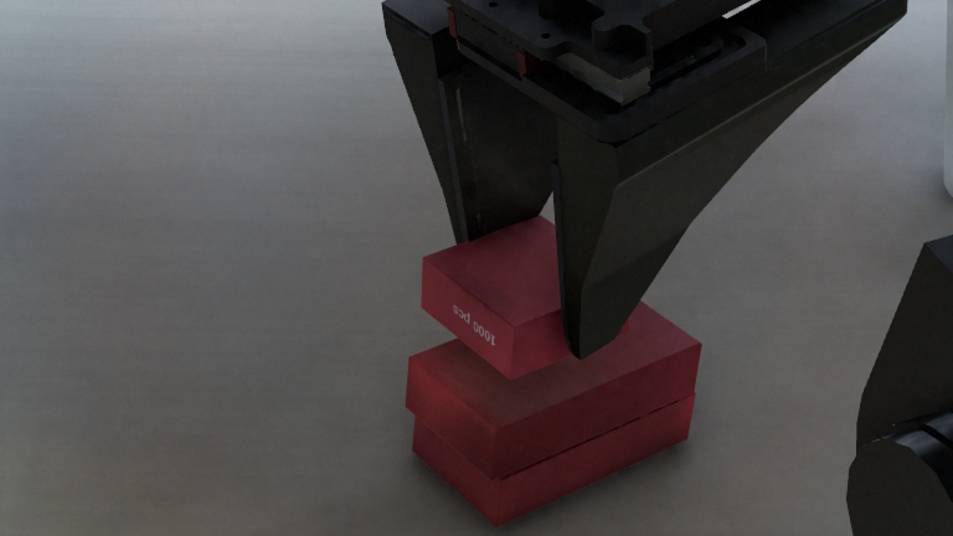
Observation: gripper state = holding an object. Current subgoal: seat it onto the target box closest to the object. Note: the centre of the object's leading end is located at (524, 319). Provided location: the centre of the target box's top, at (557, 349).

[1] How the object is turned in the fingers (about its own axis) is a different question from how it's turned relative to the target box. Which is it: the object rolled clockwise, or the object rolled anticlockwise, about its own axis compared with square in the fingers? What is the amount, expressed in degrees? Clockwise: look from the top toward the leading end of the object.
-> 0 degrees

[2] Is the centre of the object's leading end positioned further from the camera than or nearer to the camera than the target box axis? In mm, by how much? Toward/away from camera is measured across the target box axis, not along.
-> Further, 0.1 mm

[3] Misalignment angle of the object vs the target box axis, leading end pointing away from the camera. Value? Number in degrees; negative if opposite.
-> 0

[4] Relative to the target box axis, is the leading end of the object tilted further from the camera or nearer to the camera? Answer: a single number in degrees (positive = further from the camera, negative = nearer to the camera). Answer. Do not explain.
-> 0

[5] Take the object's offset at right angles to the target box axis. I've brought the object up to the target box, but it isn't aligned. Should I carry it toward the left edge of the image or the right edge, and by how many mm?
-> The right edge, 9.3 mm

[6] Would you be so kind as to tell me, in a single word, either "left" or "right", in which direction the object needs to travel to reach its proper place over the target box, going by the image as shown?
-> right

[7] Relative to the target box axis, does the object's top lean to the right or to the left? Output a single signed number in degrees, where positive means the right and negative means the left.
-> 0
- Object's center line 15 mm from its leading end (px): (527, 273)
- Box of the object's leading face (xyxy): [420, 263, 629, 381]
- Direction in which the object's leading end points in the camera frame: [-0.04, 0.84, 0.55]
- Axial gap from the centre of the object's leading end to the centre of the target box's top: 8.8 mm
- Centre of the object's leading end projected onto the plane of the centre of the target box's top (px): (522, 346)
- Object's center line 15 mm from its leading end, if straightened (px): (527, 273)
